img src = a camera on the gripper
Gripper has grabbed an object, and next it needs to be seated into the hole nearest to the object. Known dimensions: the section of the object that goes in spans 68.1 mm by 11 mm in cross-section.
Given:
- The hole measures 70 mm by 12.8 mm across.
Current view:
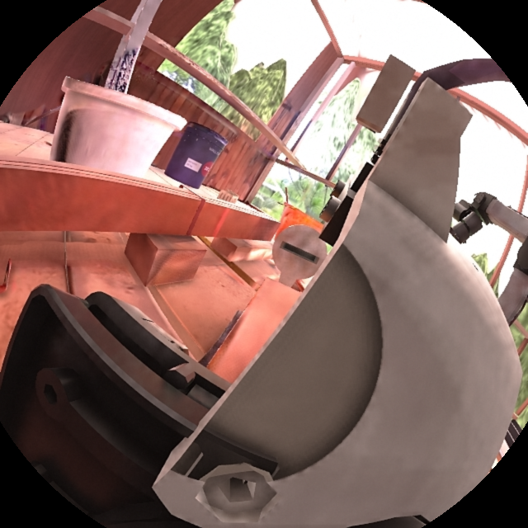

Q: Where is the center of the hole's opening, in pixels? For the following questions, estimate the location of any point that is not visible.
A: (299, 252)
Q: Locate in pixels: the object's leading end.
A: (290, 291)
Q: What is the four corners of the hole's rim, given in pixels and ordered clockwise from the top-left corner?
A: (284, 242), (317, 257), (314, 262), (282, 248)
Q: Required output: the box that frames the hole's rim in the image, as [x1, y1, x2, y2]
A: [282, 242, 317, 262]
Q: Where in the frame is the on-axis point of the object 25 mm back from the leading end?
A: (288, 300)
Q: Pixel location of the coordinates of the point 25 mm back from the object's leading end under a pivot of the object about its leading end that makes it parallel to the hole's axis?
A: (289, 299)
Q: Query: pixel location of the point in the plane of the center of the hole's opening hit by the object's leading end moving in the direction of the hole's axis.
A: (294, 263)
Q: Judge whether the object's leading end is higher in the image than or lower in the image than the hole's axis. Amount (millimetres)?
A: 22.8 mm lower
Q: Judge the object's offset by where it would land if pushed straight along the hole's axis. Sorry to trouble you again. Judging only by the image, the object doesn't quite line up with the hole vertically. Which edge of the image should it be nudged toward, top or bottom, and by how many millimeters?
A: Top, 22.8 mm
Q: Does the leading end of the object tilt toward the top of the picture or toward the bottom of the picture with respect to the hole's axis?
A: up
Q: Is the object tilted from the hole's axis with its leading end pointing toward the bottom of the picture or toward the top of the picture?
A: up
